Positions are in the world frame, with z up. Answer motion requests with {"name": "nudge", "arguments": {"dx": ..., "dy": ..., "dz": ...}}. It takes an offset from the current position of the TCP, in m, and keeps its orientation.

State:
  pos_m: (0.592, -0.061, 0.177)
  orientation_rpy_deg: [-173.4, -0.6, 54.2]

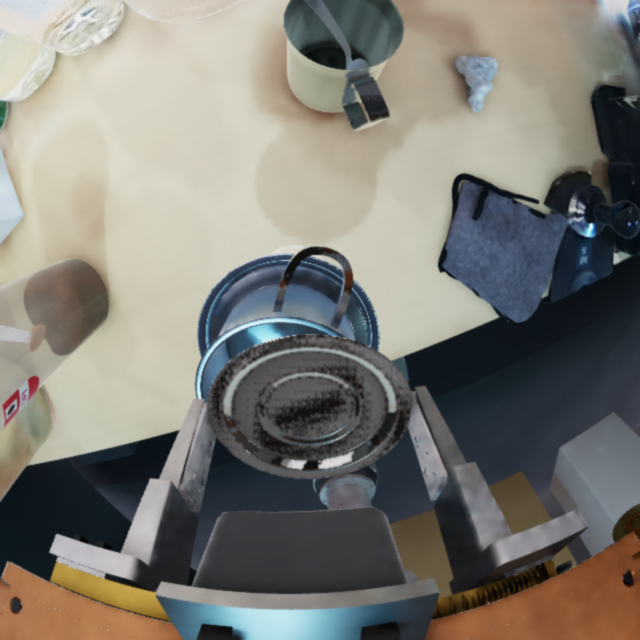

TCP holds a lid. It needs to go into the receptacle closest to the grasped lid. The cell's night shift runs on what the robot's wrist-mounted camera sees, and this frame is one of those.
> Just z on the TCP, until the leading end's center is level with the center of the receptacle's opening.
{"name": "nudge", "arguments": {"dx": 0.000, "dy": 0.000, "dz": -0.006}}
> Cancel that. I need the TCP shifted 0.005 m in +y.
{"name": "nudge", "arguments": {"dx": 0.000, "dy": 0.005, "dz": 0.000}}
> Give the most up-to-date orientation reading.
[-173.4, -0.6, 54.2]
